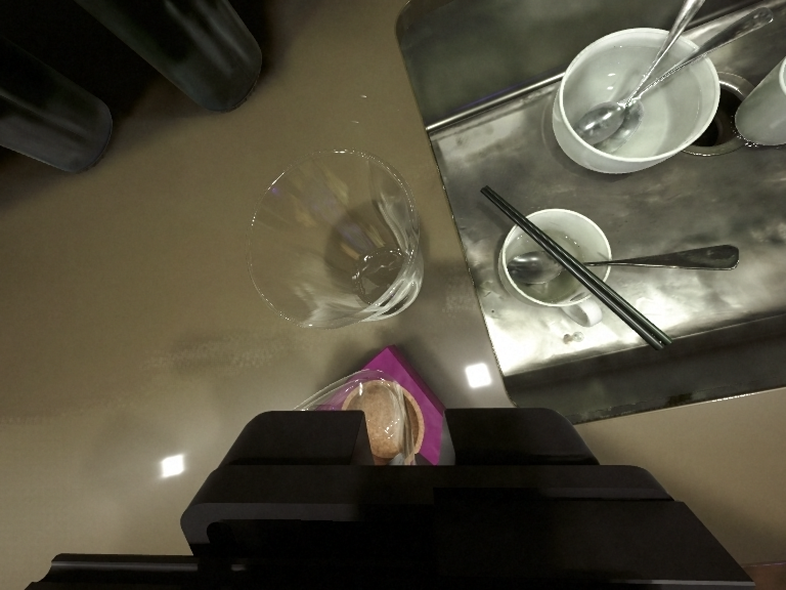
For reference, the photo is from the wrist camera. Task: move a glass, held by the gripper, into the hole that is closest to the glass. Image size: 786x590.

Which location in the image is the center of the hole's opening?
(380, 425)
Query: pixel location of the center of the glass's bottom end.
(373, 398)
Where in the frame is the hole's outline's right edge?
(419, 428)
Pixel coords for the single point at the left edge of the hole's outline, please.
(343, 422)
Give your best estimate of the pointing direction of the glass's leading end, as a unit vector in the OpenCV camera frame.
[0.17, -0.17, 0.97]
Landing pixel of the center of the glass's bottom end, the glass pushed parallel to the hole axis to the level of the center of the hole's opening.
(375, 396)
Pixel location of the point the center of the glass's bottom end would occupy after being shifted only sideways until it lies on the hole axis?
(378, 427)
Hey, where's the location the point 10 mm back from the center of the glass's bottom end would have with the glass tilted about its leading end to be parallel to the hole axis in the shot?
(368, 401)
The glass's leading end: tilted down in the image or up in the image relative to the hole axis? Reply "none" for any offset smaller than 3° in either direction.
Up
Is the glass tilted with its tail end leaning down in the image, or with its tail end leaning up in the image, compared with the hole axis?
Down
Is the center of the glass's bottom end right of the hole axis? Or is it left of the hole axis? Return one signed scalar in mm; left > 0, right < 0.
4
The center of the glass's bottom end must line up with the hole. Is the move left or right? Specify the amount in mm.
Right, 4 mm
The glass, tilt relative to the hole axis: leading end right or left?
Left
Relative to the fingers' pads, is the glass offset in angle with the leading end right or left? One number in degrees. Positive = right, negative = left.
7
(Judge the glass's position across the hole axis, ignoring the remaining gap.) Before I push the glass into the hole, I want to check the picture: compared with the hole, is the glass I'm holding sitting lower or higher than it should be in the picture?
higher
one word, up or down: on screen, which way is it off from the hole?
up
